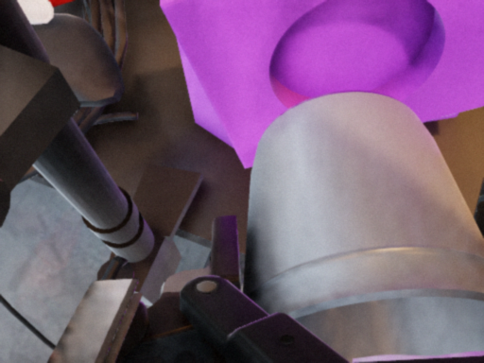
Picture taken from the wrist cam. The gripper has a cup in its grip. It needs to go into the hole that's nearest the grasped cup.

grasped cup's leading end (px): (337, 146)
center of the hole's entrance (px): (355, 63)
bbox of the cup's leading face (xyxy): [256, 87, 420, 192]
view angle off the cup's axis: 51.8°
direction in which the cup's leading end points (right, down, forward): [-0.05, -0.81, 0.58]
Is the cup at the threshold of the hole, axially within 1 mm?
no
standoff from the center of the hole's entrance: 33.2 mm
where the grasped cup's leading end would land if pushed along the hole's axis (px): (319, 78)
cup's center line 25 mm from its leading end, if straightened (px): (353, 207)
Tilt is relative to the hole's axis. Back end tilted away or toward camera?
toward
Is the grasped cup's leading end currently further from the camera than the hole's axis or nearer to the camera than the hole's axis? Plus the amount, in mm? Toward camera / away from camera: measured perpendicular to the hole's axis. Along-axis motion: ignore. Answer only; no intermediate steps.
2.0 mm further
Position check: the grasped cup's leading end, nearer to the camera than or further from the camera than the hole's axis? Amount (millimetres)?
2.0 mm further
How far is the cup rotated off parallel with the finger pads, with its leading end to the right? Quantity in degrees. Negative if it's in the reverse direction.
-0.4
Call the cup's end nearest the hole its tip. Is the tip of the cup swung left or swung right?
It's swung right.
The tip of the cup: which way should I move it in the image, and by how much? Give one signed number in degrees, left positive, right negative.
2.7°
